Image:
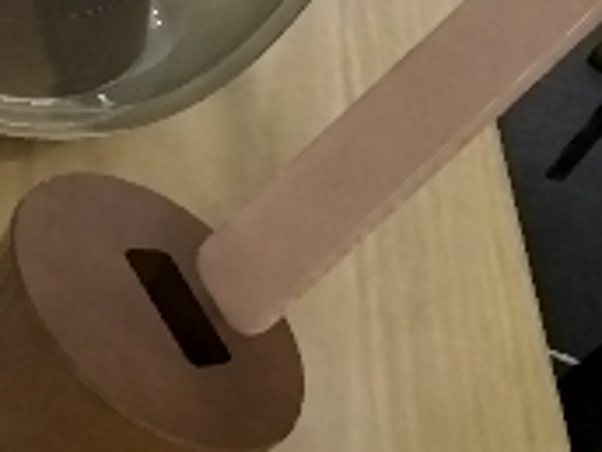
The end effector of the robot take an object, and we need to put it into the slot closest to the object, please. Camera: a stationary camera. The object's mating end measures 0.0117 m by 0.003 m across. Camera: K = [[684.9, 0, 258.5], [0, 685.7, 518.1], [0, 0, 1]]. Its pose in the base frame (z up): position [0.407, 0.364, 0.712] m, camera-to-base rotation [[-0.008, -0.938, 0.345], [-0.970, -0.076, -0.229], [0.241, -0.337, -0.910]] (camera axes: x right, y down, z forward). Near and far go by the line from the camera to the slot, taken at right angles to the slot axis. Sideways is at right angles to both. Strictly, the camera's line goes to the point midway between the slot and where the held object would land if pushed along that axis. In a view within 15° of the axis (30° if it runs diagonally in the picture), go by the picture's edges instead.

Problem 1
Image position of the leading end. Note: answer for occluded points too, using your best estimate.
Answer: (218, 301)

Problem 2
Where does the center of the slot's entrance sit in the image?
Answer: (179, 306)

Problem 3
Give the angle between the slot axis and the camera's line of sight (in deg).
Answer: 56°

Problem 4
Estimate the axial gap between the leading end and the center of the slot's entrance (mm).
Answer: 3.8 mm

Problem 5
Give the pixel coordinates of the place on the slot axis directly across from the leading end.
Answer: (197, 284)

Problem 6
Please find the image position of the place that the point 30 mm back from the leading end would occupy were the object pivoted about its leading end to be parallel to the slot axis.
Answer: (423, 68)

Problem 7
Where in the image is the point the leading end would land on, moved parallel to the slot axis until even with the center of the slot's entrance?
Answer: (199, 323)

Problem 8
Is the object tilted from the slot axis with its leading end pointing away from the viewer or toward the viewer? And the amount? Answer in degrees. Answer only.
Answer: Toward, 8°

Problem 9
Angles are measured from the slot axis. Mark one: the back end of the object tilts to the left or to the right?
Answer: right

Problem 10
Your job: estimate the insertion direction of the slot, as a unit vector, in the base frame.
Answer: [-0.19, 0.41, -0.89]

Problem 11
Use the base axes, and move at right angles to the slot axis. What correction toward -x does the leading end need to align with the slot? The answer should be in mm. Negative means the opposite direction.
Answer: -1.1

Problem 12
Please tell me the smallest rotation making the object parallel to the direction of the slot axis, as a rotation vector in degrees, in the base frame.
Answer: [-9, -4, 0]
